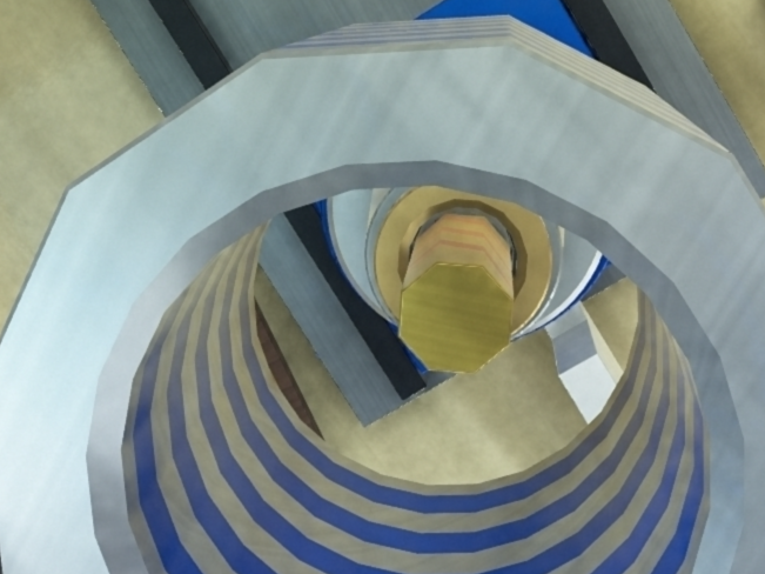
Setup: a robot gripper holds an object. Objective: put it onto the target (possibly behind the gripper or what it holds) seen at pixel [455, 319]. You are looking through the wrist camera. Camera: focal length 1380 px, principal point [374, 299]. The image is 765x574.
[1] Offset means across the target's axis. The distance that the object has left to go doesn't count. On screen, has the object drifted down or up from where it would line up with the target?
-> Up

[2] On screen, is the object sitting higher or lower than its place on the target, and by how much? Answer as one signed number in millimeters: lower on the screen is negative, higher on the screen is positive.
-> +7 mm

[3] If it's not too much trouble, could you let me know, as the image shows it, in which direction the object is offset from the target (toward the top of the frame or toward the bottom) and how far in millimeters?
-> Toward the top of the frame, 7 mm
